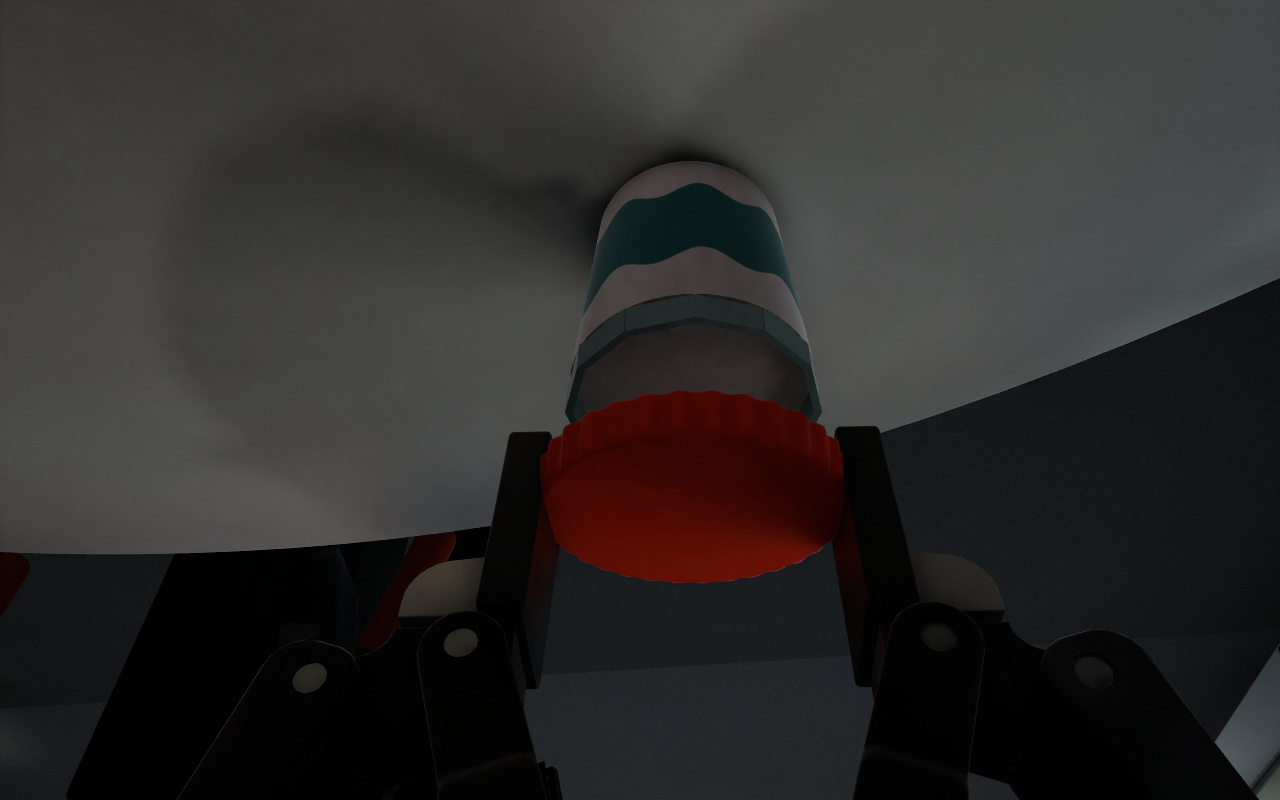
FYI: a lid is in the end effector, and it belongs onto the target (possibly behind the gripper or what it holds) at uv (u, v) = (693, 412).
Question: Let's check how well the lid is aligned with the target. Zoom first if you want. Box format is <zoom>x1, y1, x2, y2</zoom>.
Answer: <zoom>450, 190, 910, 650</zoom>
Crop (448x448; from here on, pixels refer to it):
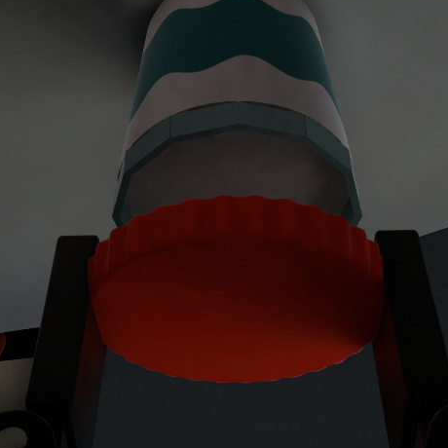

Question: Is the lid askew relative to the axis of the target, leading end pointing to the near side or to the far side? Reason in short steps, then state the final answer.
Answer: If it were straight, the lid would be seen about 52° from end-on
It's seen about 59° from end-on
Its back end leans 59 - 52 = 7° to the far side, so its leading end points to the near side
=> Near side

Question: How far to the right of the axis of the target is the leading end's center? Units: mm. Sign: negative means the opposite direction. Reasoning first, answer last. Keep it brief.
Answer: Leading end at [235, 280], target at [236, 216]
Gap along the axis ≈ 14.7 mm
Pushed straight on, it lands at [233, 217]
Its miss has a component of 2.8 px left
Scale that way ≈ 5.43 px/mm
Offset = 2.8 / 5.43 = 0.5 mm
=> -0.5

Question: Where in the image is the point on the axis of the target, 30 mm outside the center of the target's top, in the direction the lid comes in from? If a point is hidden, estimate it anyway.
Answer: [240, 353]

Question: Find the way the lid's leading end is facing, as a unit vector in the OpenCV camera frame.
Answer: [0.02, -0.81, 0.58]

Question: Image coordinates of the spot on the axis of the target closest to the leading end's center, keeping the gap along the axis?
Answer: [238, 279]
